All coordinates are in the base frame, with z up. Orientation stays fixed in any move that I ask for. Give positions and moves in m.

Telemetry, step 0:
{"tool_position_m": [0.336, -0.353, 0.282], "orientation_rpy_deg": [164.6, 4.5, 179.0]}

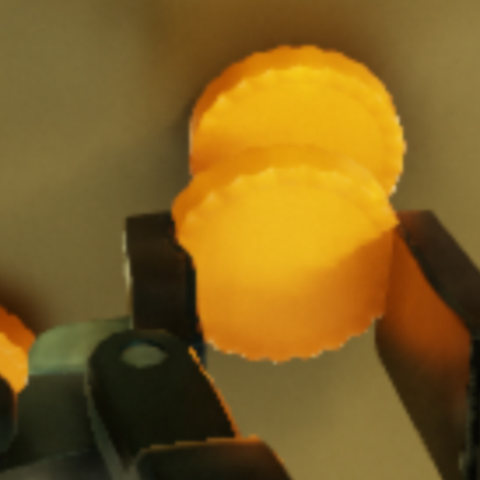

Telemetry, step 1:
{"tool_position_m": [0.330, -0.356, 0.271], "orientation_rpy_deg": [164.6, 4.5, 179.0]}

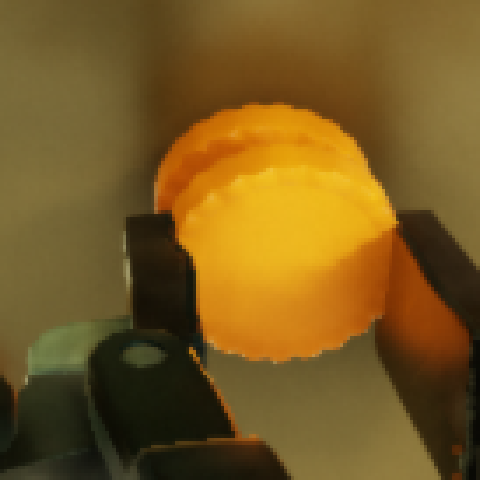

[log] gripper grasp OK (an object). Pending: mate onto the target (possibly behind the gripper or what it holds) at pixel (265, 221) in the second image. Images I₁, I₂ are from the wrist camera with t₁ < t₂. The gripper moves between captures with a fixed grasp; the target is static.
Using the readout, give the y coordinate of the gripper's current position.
-0.356 m

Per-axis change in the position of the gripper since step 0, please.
[-0.006, -0.003, -0.011]

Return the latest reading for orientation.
[164.6, 4.5, 179.0]
